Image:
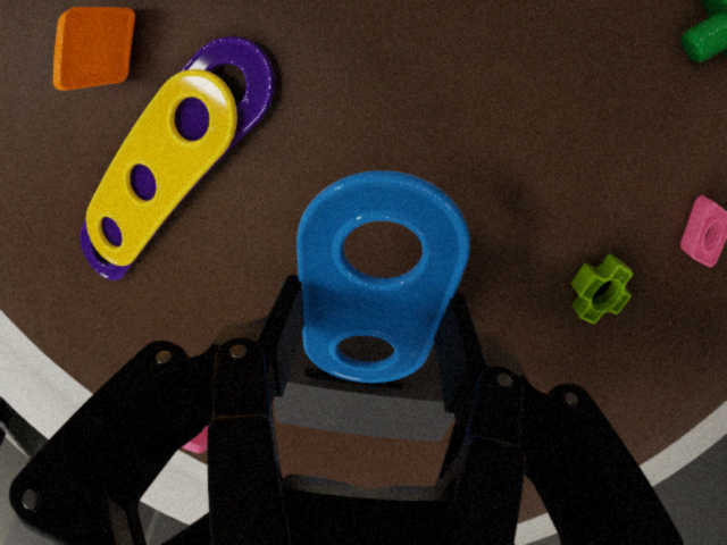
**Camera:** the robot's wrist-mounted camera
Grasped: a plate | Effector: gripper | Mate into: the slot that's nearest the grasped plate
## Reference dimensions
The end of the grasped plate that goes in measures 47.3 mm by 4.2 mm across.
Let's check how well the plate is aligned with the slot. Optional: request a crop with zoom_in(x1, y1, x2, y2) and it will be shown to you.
zoom_in(140, 120, 540, 520)
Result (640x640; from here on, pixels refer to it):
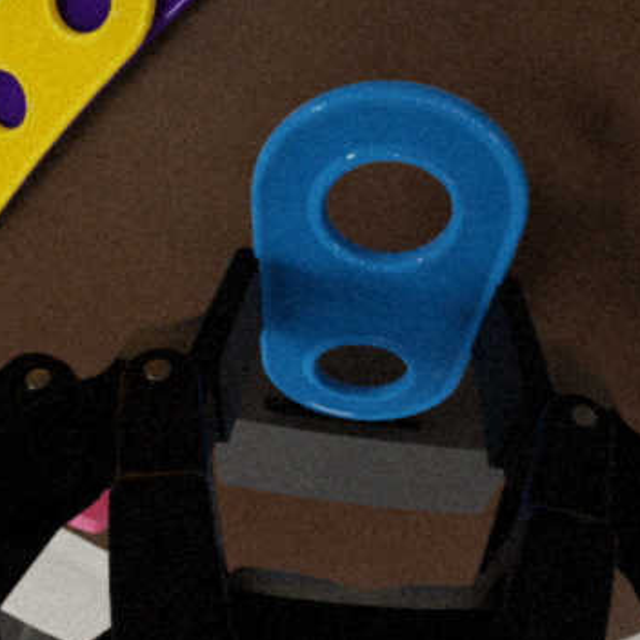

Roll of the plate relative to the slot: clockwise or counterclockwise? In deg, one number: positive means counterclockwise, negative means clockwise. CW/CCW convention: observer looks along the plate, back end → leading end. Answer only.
+1

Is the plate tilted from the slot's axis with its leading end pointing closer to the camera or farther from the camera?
Farther

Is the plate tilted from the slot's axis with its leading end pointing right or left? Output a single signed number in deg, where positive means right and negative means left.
0

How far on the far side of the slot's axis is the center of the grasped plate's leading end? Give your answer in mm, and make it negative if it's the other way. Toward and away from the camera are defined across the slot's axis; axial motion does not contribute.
-3.6

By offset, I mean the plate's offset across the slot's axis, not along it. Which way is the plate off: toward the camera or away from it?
Toward the camera, 3.6 mm.
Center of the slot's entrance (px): (342, 413)
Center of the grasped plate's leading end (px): (353, 414)
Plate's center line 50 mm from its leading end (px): (372, 308)
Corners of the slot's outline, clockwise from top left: (265, 394), (421, 415), (422, 431), (261, 409)
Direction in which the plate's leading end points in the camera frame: [-0.09, 0.73, 0.68]
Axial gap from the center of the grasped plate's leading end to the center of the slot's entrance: 4.8 mm
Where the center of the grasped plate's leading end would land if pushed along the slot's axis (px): (352, 424)
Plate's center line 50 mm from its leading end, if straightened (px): (378, 280)
